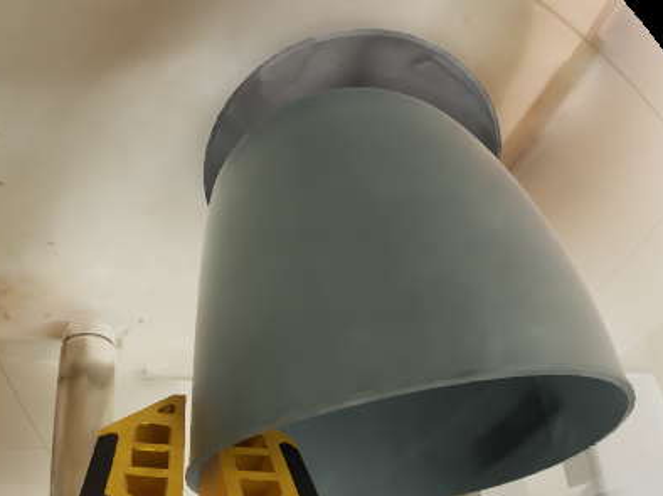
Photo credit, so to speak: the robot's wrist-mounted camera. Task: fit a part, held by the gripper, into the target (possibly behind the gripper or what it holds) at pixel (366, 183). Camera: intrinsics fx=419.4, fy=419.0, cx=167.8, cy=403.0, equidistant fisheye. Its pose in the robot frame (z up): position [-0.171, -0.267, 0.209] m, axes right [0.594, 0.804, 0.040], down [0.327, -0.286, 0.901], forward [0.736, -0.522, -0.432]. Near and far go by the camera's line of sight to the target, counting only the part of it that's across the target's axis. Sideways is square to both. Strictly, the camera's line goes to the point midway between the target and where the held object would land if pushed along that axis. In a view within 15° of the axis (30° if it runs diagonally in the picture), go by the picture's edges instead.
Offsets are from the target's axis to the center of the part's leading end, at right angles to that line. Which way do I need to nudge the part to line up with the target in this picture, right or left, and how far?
Right, 15 mm
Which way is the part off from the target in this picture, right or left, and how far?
Left, 15 mm
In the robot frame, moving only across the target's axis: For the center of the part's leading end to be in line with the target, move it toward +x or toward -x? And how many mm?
-x, 7 mm
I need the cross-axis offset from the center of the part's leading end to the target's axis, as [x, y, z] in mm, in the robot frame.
[-7.4, 14.5, 0.0]
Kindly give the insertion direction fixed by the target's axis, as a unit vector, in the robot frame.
[0.00, 0.00, -1.00]
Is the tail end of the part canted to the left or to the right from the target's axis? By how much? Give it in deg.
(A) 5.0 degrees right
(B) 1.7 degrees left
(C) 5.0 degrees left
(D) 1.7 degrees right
C
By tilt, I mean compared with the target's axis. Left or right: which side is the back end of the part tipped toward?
Left
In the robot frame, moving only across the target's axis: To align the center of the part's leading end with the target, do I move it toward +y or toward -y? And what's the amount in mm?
+y, 15 mm
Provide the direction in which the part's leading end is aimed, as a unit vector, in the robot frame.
[0.01, 0.09, -1.00]
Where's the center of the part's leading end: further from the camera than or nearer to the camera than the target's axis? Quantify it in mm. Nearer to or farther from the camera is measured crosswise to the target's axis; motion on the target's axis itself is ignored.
Further, 6 mm
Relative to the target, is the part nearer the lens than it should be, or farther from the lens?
Farther
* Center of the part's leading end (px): (352, 210)
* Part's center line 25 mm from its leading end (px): (363, 242)
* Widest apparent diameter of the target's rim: 292 px
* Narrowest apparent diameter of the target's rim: 242 px
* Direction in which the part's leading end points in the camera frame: [0.03, -0.92, 0.39]
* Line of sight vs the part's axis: 43.8 degrees
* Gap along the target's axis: 8 mm
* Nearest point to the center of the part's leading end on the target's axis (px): (371, 191)
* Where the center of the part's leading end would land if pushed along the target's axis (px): (347, 202)
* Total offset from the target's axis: 16 mm
